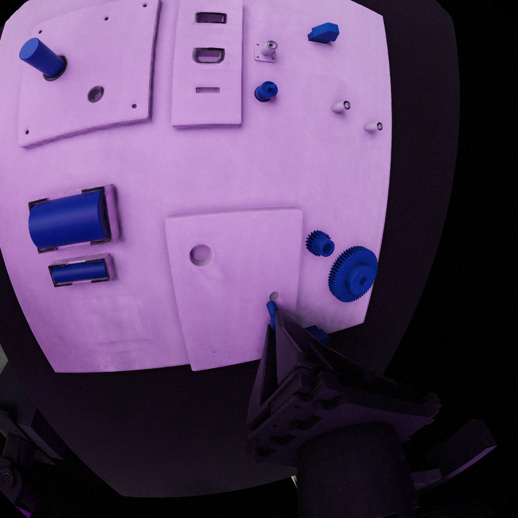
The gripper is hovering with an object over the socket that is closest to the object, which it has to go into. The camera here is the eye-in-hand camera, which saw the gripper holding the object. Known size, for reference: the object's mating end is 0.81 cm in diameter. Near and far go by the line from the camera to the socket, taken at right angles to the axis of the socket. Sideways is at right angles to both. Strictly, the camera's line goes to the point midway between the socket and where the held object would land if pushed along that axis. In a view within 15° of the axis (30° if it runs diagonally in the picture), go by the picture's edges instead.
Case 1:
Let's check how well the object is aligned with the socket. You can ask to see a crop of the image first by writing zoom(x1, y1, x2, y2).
zoom(230, 250, 330, 350)
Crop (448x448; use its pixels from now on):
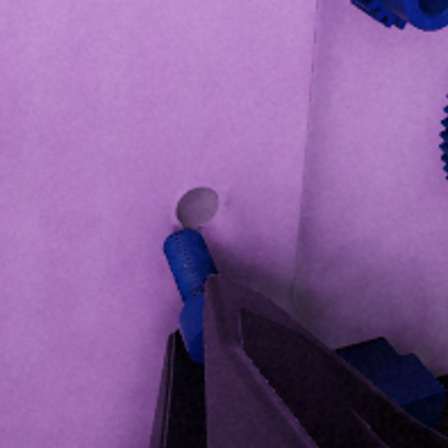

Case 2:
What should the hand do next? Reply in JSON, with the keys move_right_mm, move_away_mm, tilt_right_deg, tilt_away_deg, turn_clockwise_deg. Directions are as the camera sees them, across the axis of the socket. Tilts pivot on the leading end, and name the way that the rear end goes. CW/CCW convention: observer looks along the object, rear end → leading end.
{"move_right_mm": 6.4, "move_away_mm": -2.7, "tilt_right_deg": 8, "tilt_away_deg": -3, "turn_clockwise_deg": 0}

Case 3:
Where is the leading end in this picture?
(183, 243)

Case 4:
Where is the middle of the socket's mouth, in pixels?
(198, 207)

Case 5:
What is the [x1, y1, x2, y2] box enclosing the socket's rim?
[176, 187, 219, 227]

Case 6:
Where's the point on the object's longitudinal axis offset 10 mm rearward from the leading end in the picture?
(196, 277)

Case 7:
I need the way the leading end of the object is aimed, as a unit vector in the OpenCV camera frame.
[-0.21, -0.47, 0.85]

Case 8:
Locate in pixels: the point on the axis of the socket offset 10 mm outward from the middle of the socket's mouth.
(217, 233)

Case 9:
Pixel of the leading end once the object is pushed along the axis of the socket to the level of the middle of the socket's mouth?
(177, 235)

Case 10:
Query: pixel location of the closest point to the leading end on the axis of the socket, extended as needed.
(204, 216)
